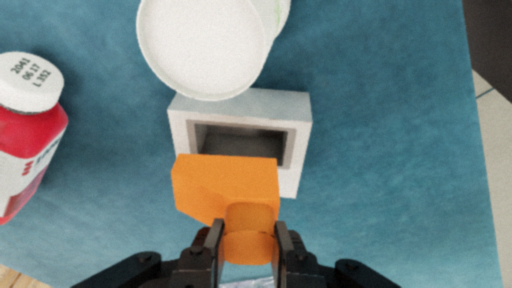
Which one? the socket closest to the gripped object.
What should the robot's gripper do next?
Swing the gripped object's back end 3° left and 8° away from the camera, pivoting on its leading end. Move the gripped object 5 mm right and 3 mm toward the camera. Then push it straight in.

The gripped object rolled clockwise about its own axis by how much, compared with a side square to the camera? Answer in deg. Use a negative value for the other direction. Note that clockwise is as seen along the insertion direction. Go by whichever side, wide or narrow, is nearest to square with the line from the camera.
-6
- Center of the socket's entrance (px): [240, 146]
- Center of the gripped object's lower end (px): [227, 174]
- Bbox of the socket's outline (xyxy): [193, 123, 288, 166]
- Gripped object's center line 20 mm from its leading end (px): [224, 195]
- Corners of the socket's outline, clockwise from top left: [193, 123], [288, 131], [282, 166], [198, 158]
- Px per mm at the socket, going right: 1.3
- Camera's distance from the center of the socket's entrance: 20.8 cm
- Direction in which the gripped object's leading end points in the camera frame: [0.01, -0.56, 0.83]
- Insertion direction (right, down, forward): [0.08, -0.65, 0.75]
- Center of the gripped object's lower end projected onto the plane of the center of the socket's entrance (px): [233, 147]
